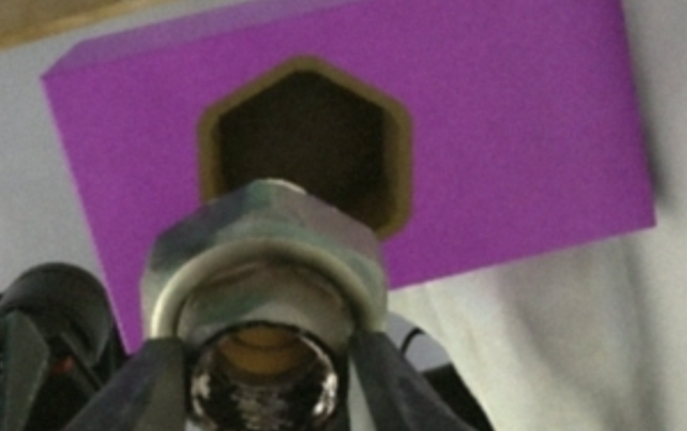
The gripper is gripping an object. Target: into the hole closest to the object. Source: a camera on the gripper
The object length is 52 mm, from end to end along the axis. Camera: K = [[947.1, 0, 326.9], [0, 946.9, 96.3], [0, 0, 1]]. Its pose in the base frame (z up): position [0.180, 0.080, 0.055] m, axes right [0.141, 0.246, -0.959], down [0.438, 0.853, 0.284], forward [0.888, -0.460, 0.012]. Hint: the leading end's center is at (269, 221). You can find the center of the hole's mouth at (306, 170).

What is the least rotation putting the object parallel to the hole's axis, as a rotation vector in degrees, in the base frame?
[-2, -2, 7]
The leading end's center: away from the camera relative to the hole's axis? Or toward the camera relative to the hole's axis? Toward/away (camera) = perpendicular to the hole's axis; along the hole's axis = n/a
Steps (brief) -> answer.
Leading end at (269, 221), hole at (306, 170)
Gap along the axis ≈ 27.2 mm
Pushed straight in, it lands at (270, 177)
Its miss has a component of 4.8 px away from the camera
Scale that way ≈ 4.19 px/mm
Offset = 4.8 / 4.19 = 1.1 mm
Answer: away
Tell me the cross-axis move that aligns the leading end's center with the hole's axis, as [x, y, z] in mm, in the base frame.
[0.6, 0.6, -8.3]
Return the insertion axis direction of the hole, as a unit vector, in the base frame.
[0.75, -0.66, 0.00]
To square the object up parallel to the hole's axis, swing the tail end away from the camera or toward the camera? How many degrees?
7 degrees toward
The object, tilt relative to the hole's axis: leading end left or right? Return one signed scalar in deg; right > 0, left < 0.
1
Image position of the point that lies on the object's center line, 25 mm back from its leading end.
(267, 290)
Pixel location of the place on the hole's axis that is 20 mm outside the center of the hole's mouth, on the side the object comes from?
(309, 200)
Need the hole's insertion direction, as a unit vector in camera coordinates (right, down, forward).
[-0.06, -0.24, 0.97]
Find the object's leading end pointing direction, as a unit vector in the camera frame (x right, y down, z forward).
[-0.04, -0.36, 0.93]
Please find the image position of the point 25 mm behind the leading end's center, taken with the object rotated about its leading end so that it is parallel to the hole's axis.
(269, 273)
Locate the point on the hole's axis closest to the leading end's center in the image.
(310, 213)
